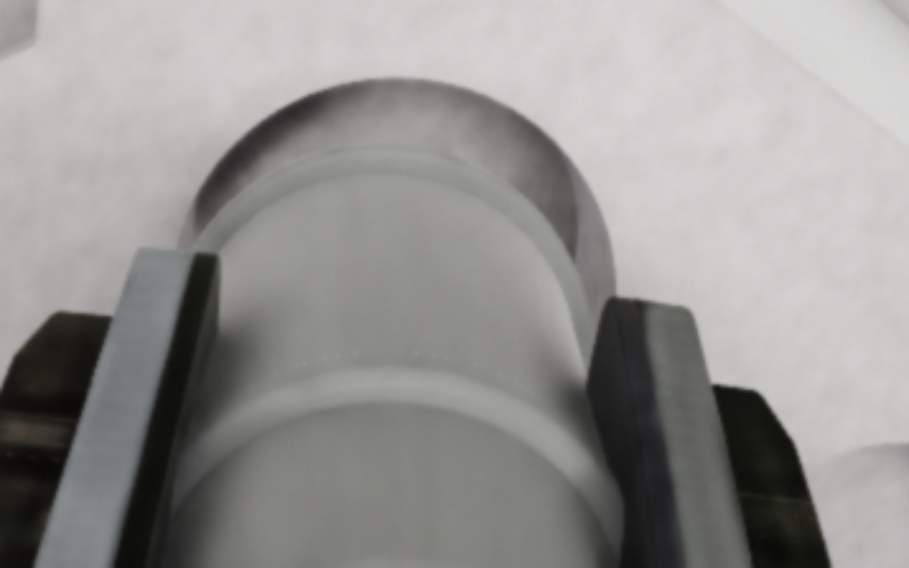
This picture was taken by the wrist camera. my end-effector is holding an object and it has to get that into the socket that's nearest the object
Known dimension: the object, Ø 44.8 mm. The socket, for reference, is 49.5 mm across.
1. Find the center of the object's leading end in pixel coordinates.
[378, 343]
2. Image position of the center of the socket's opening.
[395, 297]
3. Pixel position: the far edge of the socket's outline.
[416, 503]
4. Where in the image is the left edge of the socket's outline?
[172, 321]
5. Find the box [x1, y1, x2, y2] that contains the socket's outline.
[170, 78, 614, 505]
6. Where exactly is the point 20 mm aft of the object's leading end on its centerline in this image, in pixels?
[382, 422]
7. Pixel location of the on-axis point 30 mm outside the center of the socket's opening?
[409, 410]
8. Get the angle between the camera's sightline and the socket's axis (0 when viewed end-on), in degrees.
20
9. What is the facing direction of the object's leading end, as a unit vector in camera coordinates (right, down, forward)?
[-0.03, -0.16, 0.99]
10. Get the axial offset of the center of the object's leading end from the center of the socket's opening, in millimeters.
5.4
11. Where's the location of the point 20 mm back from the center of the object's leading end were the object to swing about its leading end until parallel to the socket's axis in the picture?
[385, 423]
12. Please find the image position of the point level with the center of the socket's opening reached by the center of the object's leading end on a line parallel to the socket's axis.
[377, 325]
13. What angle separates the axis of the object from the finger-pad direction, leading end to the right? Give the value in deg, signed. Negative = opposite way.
0
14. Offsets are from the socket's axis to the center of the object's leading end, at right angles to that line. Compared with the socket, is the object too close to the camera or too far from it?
Too far
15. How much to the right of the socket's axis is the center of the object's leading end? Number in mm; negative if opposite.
-2.3
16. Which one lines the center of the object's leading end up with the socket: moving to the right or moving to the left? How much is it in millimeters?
2.3 mm right
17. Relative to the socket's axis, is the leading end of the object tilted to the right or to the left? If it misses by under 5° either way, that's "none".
none
